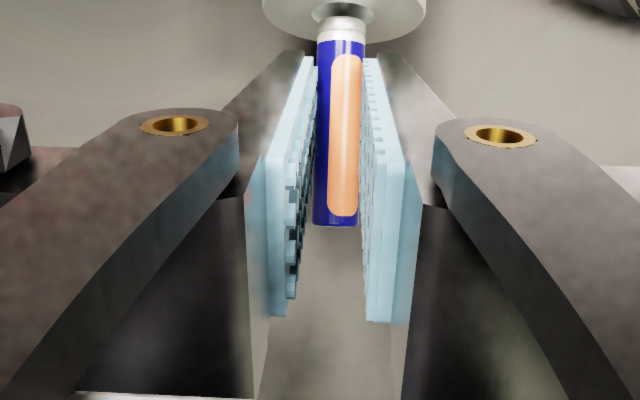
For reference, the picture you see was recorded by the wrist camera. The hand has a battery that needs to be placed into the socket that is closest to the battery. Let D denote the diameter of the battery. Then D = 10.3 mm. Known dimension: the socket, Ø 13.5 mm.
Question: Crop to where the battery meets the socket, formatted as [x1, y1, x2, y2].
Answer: [190, 0, 460, 270]
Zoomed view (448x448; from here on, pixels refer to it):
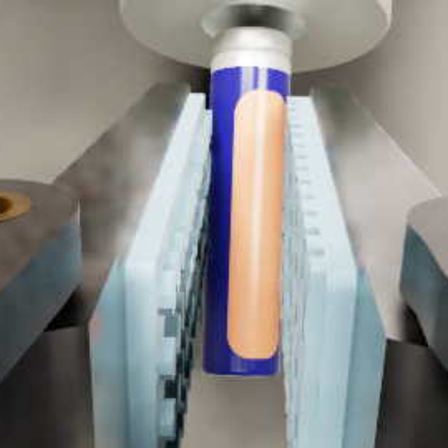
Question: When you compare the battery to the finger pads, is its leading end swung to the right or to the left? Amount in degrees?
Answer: 0°
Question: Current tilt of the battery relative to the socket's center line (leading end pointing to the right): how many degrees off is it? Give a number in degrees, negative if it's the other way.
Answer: -1
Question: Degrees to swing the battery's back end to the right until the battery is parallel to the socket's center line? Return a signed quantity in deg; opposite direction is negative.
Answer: -1
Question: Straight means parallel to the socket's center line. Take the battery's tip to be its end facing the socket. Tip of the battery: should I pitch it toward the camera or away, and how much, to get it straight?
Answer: Away, 5°
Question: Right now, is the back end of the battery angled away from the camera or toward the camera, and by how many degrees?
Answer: Away from the camera, 5 degrees
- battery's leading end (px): (252, 30)
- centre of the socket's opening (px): (253, 26)
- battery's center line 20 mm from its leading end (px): (246, 186)
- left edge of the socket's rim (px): (201, 24)
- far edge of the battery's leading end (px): (251, 42)
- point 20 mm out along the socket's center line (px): (245, 179)
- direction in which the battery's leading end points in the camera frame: [0.03, -1.00, -0.03]
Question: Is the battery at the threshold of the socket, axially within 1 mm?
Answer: yes
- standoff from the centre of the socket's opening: 0.5 mm
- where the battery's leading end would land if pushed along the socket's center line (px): (252, 26)
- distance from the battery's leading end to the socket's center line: 0.2 mm
